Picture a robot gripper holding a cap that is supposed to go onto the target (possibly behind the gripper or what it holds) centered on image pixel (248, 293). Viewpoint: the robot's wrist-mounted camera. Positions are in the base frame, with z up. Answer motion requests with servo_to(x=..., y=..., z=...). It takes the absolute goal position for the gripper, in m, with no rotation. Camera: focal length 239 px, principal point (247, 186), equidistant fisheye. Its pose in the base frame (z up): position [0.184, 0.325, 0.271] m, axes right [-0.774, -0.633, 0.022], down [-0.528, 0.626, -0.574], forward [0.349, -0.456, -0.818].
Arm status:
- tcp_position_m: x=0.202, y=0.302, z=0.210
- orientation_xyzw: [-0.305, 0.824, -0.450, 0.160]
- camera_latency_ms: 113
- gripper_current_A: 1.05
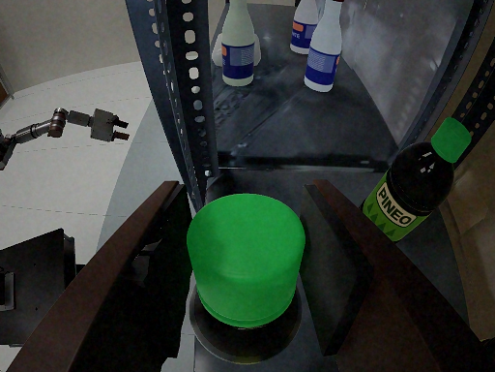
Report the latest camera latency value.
113 ms
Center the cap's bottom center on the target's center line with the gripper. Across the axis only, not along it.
servo_to(x=0.200, y=0.303, z=0.210)
